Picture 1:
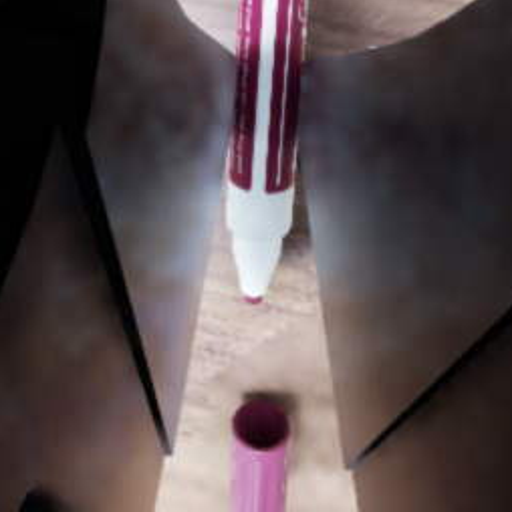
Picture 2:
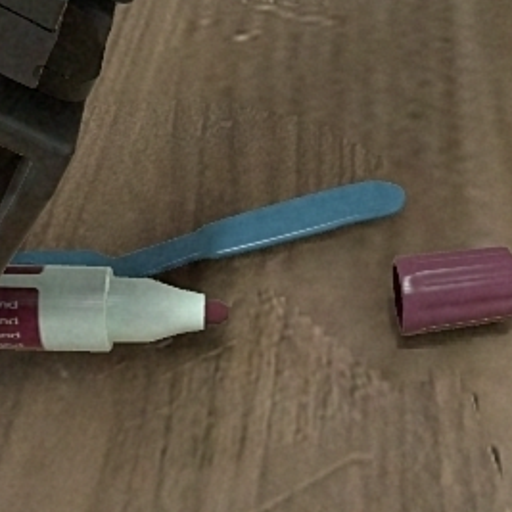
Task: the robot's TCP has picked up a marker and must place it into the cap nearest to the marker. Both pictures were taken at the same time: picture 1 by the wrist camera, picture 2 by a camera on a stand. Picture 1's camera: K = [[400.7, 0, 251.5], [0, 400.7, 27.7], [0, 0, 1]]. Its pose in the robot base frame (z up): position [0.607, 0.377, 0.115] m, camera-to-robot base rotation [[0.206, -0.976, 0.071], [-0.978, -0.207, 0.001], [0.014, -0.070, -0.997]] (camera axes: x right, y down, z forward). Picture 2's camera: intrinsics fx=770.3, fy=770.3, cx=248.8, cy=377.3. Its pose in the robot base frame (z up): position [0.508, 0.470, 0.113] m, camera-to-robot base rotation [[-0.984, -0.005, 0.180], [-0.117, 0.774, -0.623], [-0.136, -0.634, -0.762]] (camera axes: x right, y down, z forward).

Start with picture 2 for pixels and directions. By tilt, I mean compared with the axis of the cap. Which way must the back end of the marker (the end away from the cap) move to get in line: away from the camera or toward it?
Away from the camera
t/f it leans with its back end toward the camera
true
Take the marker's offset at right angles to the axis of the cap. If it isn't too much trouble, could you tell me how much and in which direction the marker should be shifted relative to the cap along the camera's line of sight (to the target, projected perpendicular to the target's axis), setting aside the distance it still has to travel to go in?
7.7 mm away from the camera
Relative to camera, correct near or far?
Far
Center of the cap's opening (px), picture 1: (261, 423)
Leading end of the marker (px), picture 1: (252, 303)
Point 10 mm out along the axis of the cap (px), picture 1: (263, 385)
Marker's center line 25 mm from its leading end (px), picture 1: (258, 218)
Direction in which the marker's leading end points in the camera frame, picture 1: [-0.06, 0.99, 0.13]
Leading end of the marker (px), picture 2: (228, 312)
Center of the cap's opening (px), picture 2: (398, 296)
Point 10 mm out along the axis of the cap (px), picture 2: (351, 302)
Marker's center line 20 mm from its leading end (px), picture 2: (130, 310)
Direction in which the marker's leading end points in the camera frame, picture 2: [1.00, 0.02, 0.07]
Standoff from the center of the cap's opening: 35.7 mm
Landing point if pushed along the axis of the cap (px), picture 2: (401, 290)
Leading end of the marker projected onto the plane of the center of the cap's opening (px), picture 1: (245, 444)
